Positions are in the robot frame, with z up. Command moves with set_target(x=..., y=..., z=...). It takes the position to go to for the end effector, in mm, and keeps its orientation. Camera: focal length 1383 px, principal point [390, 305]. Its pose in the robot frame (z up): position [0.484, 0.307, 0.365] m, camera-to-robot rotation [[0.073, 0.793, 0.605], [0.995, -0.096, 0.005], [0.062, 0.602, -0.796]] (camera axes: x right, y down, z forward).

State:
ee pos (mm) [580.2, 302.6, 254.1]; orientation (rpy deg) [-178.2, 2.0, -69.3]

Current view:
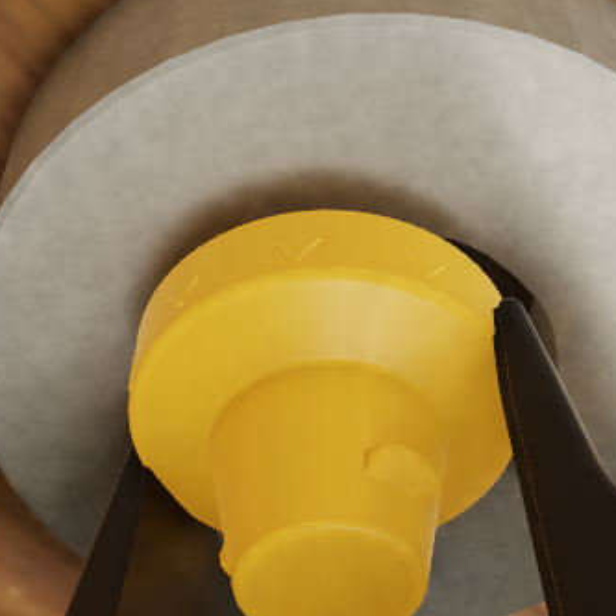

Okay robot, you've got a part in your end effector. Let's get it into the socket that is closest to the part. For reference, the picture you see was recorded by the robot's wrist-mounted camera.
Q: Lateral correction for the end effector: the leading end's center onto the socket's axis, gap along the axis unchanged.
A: set_target(x=590.2, y=307.1, z=254.1)
